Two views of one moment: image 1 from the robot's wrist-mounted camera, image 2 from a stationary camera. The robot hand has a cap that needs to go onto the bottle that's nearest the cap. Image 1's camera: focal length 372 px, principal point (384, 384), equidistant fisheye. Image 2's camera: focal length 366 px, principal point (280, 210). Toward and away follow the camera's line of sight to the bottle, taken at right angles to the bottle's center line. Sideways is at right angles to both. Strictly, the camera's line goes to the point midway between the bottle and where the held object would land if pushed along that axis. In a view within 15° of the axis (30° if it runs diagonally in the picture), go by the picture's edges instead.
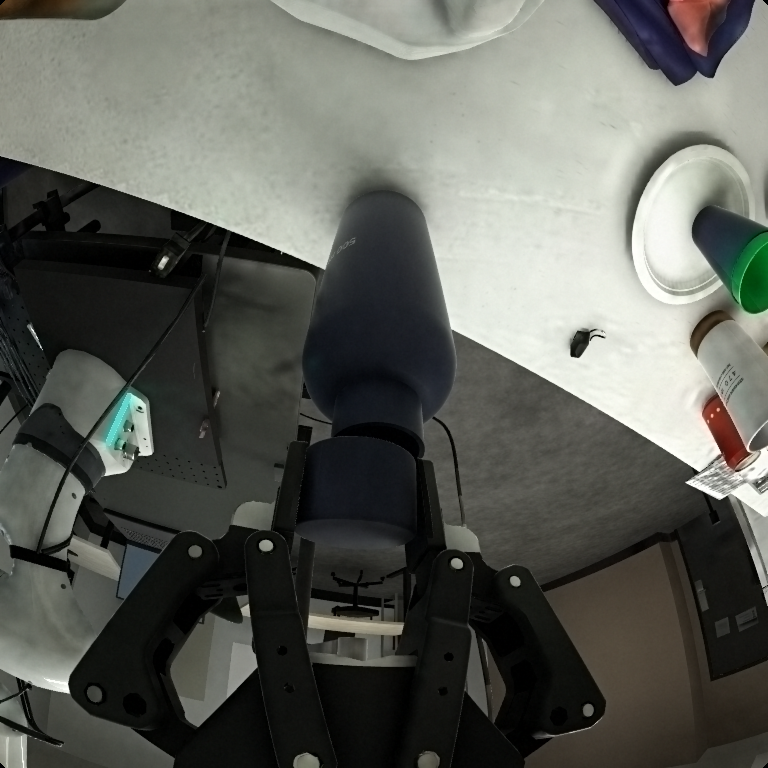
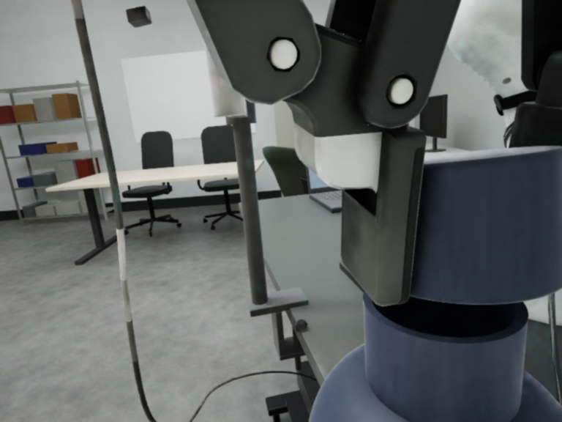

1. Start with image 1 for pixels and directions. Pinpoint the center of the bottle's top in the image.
(377, 451)
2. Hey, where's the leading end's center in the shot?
(358, 463)
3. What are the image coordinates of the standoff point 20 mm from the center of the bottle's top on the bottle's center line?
(375, 498)
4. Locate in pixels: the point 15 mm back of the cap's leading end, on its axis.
(356, 501)
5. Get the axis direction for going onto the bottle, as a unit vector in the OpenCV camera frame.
[0.01, -0.72, 0.70]
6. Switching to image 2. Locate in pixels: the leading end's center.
(461, 270)
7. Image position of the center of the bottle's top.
(439, 298)
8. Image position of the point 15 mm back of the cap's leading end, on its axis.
(458, 211)
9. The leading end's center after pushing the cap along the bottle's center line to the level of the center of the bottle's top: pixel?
(460, 292)
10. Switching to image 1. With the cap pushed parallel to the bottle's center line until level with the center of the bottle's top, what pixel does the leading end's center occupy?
(359, 450)
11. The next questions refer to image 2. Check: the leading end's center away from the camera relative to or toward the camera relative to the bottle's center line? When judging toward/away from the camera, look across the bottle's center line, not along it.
Away
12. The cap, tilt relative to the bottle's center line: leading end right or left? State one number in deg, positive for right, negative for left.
4.3
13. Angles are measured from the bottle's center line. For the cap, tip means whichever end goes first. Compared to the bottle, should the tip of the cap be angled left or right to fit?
Left.
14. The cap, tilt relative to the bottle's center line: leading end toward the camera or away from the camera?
Toward
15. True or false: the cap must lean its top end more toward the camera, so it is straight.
True
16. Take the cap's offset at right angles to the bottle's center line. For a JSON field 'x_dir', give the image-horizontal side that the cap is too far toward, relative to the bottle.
right
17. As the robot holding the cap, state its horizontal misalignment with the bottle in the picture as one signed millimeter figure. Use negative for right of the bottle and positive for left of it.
-4.8 mm
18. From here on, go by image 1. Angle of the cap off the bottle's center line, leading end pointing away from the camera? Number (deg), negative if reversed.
-6.2
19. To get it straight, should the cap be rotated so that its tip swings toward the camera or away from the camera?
Away from the camera
